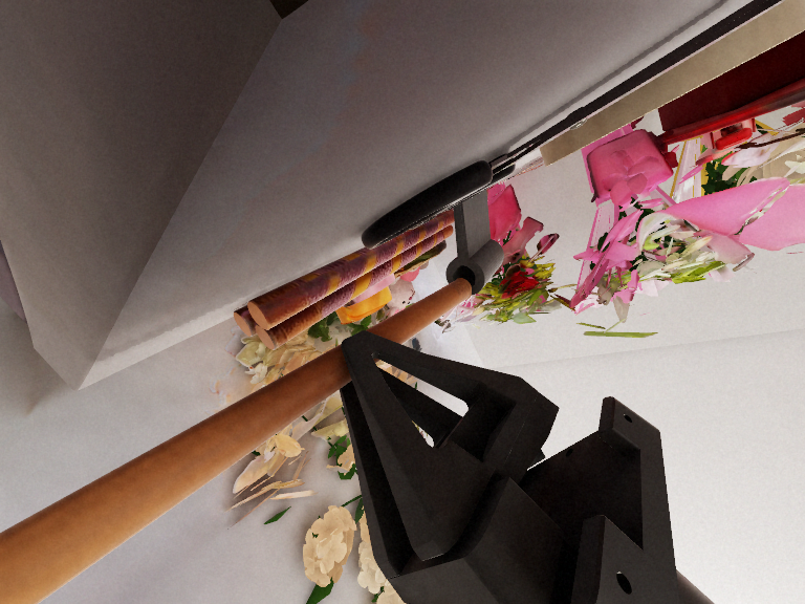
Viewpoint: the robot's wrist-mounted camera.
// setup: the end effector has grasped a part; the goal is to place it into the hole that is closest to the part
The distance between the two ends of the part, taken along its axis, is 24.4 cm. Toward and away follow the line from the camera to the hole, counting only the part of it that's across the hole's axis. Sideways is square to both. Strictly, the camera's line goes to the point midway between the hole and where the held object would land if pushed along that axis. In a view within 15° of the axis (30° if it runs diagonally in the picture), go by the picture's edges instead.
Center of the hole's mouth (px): (464, 277)
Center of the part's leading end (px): (462, 288)
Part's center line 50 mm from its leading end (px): (429, 309)
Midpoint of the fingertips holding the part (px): (348, 349)
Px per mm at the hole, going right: 1.2
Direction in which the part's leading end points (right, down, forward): [0.62, -0.32, 0.71]
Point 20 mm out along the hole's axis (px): (454, 287)
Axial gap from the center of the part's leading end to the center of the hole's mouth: 9 mm
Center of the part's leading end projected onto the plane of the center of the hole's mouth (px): (466, 284)
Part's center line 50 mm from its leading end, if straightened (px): (434, 319)
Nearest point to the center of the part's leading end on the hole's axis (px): (460, 281)

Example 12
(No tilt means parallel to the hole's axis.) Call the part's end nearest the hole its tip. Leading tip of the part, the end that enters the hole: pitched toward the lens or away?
Away

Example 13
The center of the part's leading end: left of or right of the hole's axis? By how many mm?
Right, 5 mm

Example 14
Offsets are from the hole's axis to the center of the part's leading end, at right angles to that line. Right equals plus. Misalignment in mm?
5 mm

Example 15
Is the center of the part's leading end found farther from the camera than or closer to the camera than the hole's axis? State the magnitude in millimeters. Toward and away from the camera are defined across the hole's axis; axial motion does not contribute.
Farther, 4 mm

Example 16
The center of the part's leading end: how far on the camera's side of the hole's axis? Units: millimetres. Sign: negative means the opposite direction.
-4

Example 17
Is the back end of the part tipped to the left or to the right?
left

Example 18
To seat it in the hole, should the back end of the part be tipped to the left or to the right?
right
